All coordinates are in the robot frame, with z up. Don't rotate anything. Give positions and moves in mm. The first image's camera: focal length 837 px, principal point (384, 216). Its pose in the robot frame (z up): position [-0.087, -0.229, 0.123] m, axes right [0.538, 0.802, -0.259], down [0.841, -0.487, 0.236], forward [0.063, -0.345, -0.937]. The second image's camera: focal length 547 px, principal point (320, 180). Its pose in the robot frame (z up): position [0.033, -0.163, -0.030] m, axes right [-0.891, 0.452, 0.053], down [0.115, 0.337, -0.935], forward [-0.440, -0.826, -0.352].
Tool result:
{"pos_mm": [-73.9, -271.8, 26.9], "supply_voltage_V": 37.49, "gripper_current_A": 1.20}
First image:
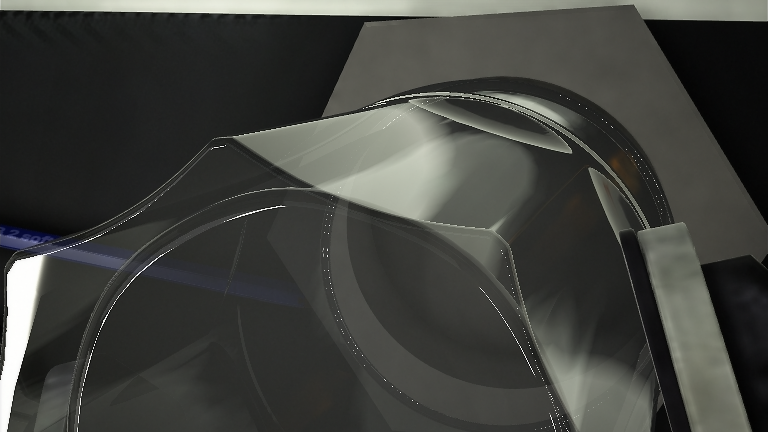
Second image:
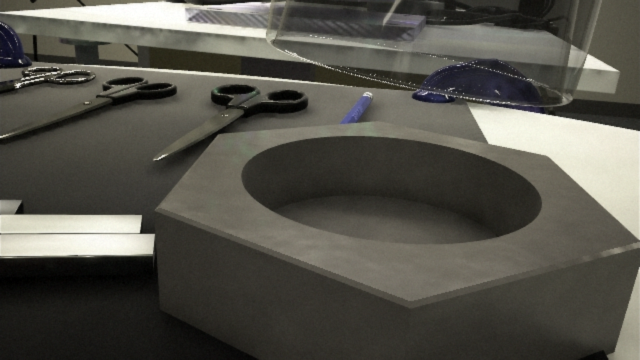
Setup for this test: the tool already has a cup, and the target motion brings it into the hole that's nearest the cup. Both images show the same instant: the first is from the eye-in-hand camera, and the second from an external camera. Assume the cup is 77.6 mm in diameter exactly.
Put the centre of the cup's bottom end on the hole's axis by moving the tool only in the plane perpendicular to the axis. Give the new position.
[-71.6, -275.1, 26.9]
